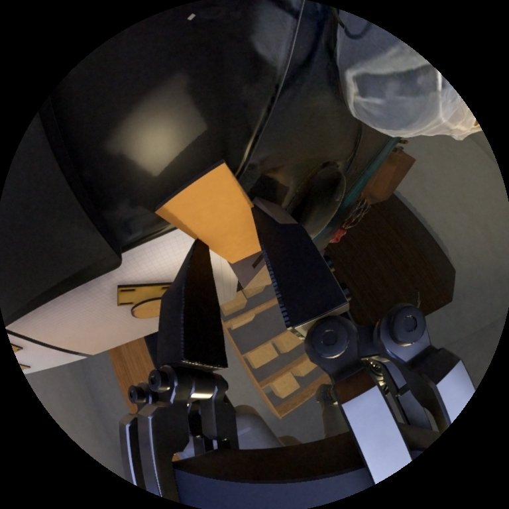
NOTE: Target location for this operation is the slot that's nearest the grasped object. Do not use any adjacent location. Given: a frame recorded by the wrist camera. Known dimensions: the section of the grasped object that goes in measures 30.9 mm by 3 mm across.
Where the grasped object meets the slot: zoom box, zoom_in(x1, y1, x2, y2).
zoom_in(150, 120, 350, 320)
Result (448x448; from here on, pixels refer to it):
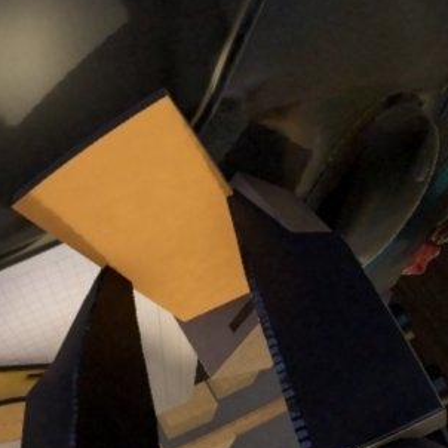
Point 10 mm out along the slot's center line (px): (237, 296)
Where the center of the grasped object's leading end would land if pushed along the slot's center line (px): (272, 296)

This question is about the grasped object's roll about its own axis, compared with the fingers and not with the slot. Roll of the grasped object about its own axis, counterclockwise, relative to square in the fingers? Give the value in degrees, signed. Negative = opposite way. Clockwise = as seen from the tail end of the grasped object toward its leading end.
-1
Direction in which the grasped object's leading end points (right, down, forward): [0.38, 0.37, 0.85]

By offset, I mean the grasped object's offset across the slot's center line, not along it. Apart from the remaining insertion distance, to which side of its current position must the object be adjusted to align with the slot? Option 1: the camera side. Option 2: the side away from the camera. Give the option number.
2

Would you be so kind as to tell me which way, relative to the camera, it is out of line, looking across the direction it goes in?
Toward the camera

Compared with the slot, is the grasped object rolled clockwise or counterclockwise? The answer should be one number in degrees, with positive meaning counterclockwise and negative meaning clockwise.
-13

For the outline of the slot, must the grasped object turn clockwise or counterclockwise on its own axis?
Counterclockwise
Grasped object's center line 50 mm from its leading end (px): (123, 186)

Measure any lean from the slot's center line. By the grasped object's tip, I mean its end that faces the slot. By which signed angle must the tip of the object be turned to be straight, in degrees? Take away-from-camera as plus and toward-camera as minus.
-17°

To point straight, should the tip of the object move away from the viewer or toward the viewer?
toward

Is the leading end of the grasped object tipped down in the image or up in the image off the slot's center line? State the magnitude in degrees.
Down, 22°

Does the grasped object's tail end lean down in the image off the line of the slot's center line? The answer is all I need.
No
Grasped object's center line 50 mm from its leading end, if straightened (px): (58, 292)
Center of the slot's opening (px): (257, 296)
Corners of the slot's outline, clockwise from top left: (284, 256), (291, 264), (233, 333), (228, 325)
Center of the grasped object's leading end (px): (232, 295)
